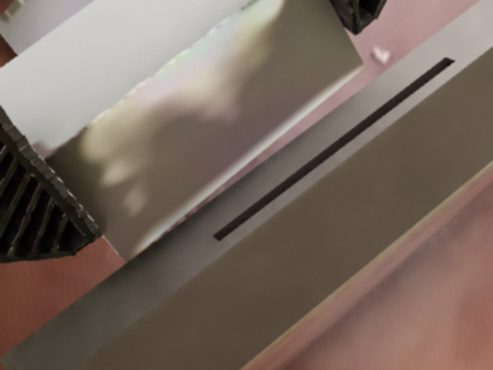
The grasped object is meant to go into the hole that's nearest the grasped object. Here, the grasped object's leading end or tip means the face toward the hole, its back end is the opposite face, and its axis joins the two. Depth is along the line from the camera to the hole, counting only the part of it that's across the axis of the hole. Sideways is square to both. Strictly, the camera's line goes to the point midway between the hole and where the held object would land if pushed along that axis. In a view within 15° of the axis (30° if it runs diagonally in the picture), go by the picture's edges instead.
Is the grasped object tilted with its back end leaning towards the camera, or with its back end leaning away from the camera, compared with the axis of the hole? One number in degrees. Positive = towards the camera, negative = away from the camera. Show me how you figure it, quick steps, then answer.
Leading end at x=249, y=159
20 mm back along its center line: x=198, y=79
If it were straight, that would be at x=204, y=74
The difference has a component of 0.9 px towards the camera
At about 2.86 px/mm, that's 0.9 / 2.86 = 0.3 mm
Its back end leans asin(0.3 / 20) = 1° that way, so its leading end points away from the camera
=> 1
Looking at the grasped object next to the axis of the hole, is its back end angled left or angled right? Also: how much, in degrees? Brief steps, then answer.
Leading end at x=249, y=159
20 mm back along its center line: x=198, y=79
If it were straight, that would be at x=204, y=74
The difference has a component of 7.5 px left
At about 5.88 px/mm, that's 7.5 / 5.88 = 1.3 mm
Its back end leans asin(1.3 / 20) = 4° that way, so its leading end points right
=> Left, 4 degrees
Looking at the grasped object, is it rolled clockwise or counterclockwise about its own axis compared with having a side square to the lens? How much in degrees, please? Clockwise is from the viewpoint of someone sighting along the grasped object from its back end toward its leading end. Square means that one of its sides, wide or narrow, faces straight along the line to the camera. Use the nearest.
Counterclockwise, 13 degrees
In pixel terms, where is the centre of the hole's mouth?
x=339, y=143
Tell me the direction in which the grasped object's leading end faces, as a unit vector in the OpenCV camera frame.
[0.31, 0.70, 0.64]
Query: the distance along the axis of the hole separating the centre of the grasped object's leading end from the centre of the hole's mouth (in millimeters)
4.4 mm
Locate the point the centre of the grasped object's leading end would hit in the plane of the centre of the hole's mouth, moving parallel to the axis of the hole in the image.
x=258, y=176
